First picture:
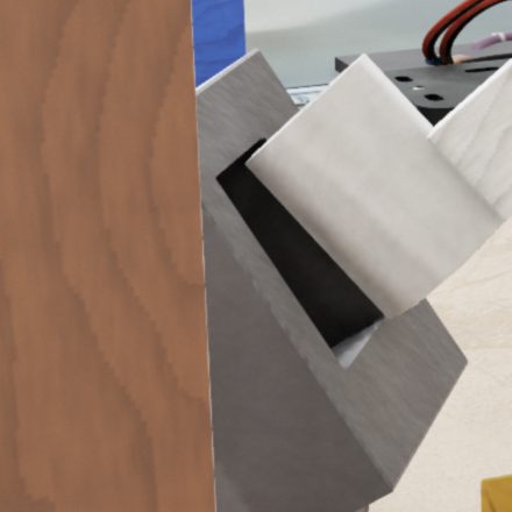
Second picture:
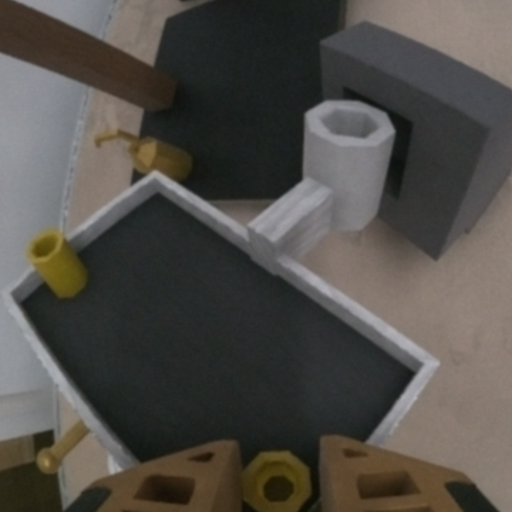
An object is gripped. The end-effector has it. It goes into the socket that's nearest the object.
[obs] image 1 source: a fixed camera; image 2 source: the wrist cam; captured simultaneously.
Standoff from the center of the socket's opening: 5 mm
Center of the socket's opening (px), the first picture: [303, 249]
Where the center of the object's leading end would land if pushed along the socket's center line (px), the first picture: [301, 247]
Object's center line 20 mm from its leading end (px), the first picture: [395, 169]
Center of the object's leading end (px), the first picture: [321, 234]
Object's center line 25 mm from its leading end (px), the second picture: [328, 178]
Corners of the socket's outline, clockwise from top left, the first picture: [215, 177], [263, 136], [385, 316], [345, 371]
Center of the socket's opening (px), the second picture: [373, 145]
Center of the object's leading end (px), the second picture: [365, 150]
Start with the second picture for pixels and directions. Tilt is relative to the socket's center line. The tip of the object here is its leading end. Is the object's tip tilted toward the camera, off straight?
No.
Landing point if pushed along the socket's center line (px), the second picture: [373, 144]
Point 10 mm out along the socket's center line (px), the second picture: [357, 157]
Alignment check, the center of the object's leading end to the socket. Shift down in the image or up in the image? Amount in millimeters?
0 mm
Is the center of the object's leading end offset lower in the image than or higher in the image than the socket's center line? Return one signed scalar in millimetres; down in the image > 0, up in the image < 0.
0
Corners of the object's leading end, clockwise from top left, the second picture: [354, 99], [389, 114], [373, 195], [344, 180]
